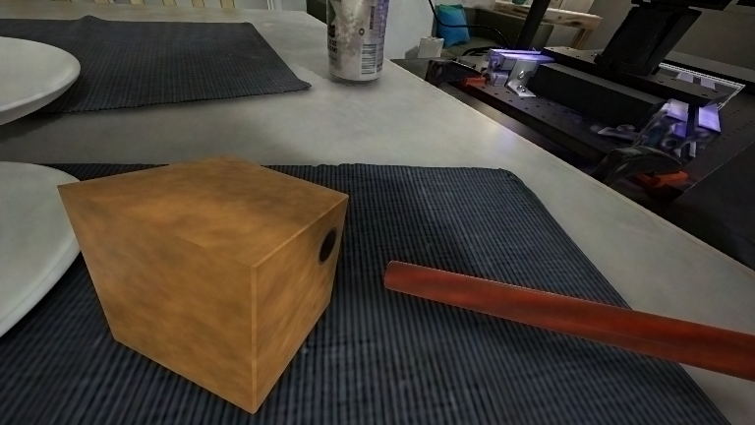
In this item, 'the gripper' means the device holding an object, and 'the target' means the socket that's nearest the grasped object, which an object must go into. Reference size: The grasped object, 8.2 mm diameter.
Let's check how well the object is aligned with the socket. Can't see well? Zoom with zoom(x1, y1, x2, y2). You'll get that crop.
zoom(290, 160, 510, 380)
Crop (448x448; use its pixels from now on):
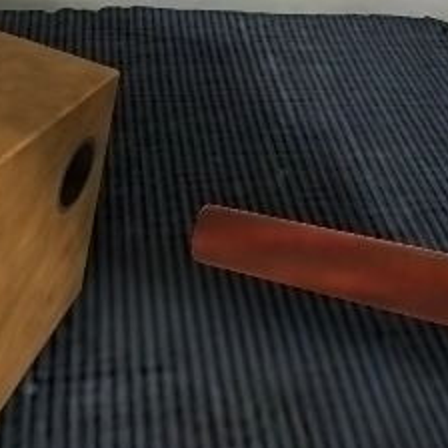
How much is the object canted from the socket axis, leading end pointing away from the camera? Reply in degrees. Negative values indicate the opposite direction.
13
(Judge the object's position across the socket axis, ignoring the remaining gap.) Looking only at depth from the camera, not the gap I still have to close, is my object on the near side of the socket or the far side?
It's on the near side.
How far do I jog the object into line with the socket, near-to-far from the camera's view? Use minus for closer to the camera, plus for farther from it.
+2 mm
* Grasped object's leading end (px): (201, 232)
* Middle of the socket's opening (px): (77, 174)
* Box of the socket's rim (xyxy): [60, 142, 93, 207]
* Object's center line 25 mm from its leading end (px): (387, 275)
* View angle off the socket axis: 72°
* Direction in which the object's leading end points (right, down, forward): [-0.92, -0.12, 0.37]
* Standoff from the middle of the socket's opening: 21 mm
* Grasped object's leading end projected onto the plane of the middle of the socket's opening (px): (70, 182)
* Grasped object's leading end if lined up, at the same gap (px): (205, 222)
